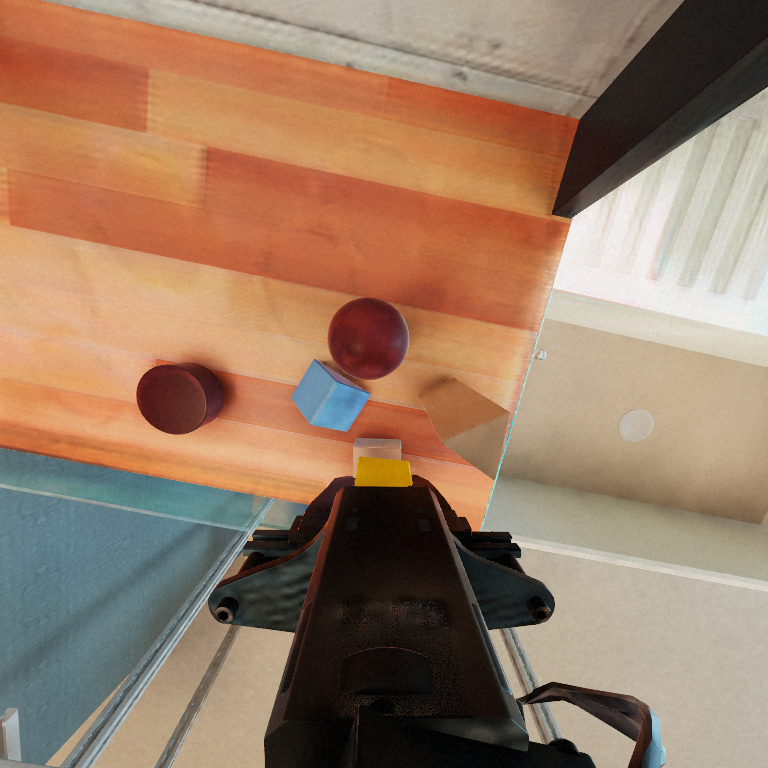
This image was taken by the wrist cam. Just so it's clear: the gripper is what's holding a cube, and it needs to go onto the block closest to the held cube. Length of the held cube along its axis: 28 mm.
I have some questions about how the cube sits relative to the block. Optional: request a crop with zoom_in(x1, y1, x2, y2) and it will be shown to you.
zoom_in(320, 410, 420, 510)
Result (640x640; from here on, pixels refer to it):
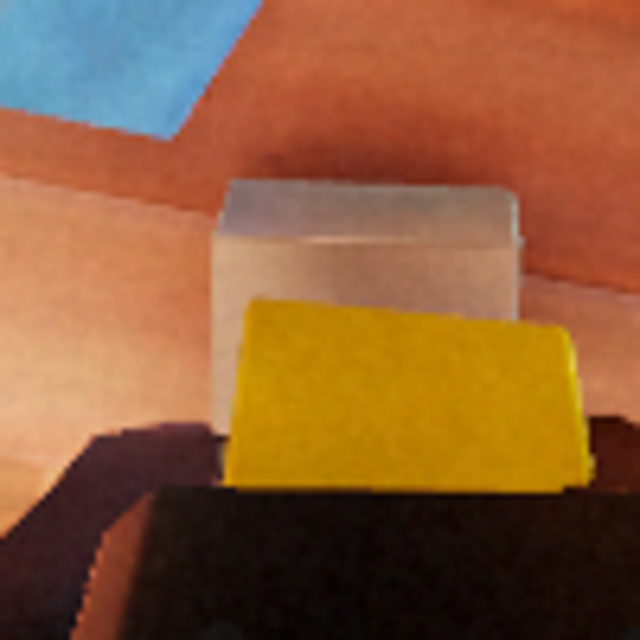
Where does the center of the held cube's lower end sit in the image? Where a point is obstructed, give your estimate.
(389, 436)
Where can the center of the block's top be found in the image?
(362, 384)
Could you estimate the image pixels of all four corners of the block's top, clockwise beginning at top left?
(210, 234), (523, 245), (509, 530), (206, 519)
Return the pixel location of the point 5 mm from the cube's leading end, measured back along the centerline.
(389, 476)
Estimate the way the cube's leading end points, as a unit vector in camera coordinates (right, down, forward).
[-0.01, -0.36, 0.93]
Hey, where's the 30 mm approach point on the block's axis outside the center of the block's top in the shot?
(346, 583)
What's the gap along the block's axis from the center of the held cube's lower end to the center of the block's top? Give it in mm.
6 mm
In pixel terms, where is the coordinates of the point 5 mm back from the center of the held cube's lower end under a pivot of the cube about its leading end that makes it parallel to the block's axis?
(388, 467)
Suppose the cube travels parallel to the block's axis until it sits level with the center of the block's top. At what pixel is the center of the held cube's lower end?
(391, 403)
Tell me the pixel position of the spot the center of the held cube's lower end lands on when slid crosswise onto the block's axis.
(359, 417)
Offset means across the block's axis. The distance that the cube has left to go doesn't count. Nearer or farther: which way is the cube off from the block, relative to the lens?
Farther
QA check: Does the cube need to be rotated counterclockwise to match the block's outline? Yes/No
Yes
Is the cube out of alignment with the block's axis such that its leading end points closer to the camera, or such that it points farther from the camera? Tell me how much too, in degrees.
10.8 deg closer
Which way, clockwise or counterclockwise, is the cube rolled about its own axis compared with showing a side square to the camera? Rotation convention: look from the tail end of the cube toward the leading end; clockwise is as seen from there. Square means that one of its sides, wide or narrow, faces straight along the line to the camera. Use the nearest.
clockwise
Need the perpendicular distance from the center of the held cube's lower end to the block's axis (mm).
3
